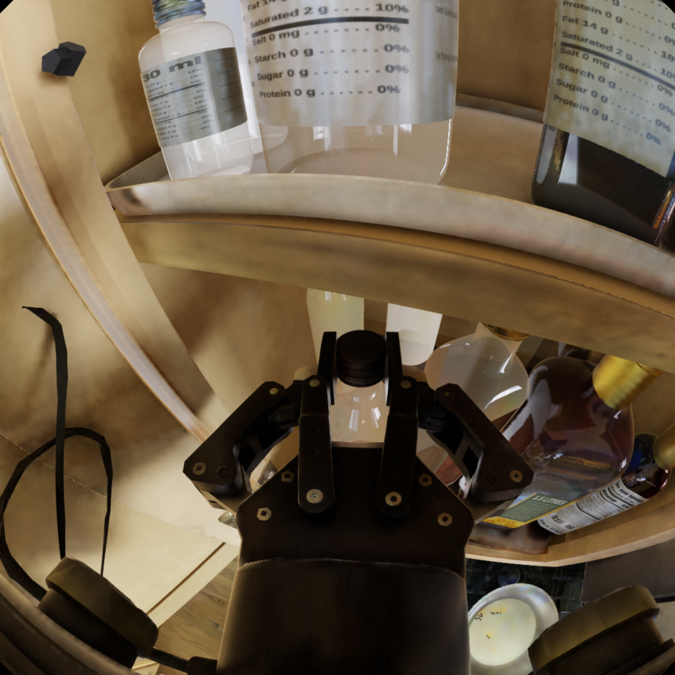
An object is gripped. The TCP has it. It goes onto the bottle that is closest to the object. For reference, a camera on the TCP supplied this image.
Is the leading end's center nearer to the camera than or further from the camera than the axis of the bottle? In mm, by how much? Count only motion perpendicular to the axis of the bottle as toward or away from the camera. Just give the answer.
Nearer, 0.4 mm

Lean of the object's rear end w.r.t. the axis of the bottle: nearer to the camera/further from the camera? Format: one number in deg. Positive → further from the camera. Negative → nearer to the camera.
13

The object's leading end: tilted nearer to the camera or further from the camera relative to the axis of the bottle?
Nearer
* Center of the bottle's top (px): (361, 374)
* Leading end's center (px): (361, 369)
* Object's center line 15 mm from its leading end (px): (361, 349)
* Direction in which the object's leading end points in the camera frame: [0.05, 0.81, 0.59]
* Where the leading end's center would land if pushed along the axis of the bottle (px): (361, 374)
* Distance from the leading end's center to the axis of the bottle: 0.5 mm
